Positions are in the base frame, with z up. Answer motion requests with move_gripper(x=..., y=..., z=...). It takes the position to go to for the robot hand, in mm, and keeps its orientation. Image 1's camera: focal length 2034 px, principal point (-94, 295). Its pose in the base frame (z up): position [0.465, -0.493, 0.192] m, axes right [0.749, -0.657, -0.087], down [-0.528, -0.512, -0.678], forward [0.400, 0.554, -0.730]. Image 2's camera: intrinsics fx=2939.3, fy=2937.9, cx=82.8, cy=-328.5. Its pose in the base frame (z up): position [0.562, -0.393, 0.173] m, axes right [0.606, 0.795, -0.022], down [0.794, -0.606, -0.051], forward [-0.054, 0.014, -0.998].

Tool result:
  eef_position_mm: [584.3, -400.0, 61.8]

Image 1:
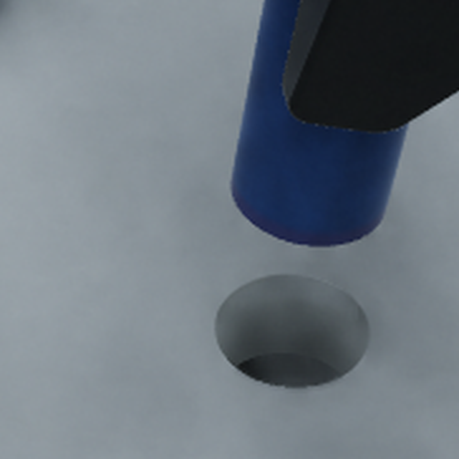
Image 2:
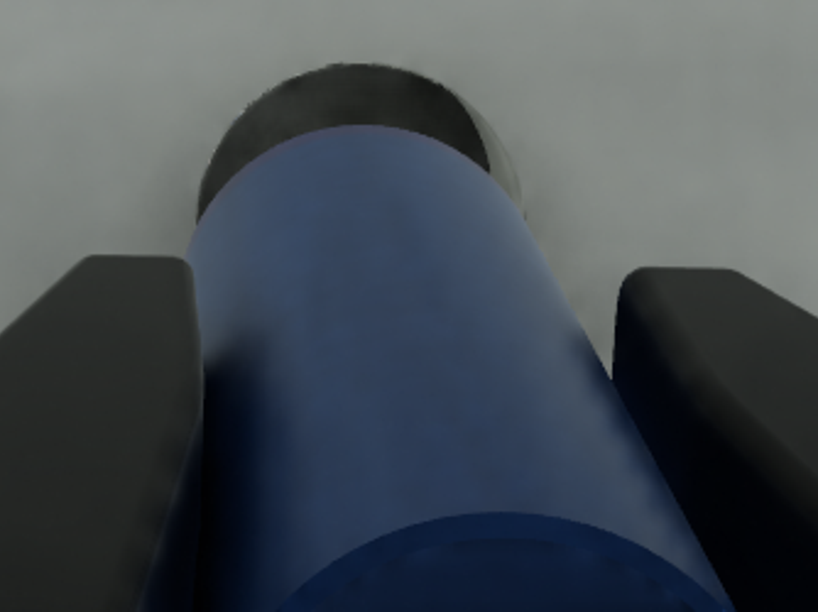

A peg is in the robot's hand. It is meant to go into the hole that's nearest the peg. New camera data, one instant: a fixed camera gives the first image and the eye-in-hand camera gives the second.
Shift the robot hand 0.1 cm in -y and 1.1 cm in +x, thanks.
move_gripper(x=595.3, y=-401.0, z=61.8)
